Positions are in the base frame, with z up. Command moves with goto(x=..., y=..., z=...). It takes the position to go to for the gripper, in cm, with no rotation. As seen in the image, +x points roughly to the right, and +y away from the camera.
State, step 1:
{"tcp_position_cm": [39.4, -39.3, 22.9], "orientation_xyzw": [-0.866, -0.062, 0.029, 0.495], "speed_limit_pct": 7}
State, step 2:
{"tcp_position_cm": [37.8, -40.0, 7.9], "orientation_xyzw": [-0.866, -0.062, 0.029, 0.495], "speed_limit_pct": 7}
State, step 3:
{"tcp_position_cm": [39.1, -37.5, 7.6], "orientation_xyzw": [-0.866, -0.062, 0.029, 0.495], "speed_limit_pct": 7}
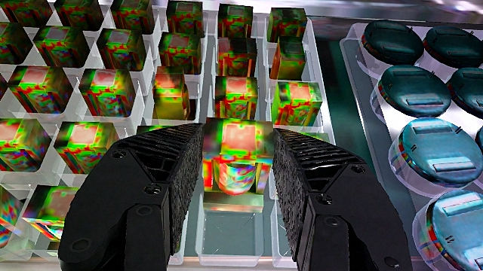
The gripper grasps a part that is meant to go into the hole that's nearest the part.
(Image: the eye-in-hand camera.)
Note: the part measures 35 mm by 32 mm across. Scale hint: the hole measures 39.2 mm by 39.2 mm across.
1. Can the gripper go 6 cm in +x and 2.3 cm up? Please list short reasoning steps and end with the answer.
Now at [39.1, -37.5, 7.6]
Move by [6.0, 0.0, 2.3]
x: 39.1 + 6.0 = 45.1
y: -37.5 + 0.0 = -37.5
z: 7.6 + 2.3 = 9.9
Final answer: goto(x=45.1, y=-37.5, z=9.9)

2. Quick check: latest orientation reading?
[-0.866, -0.062, 0.029, 0.495]
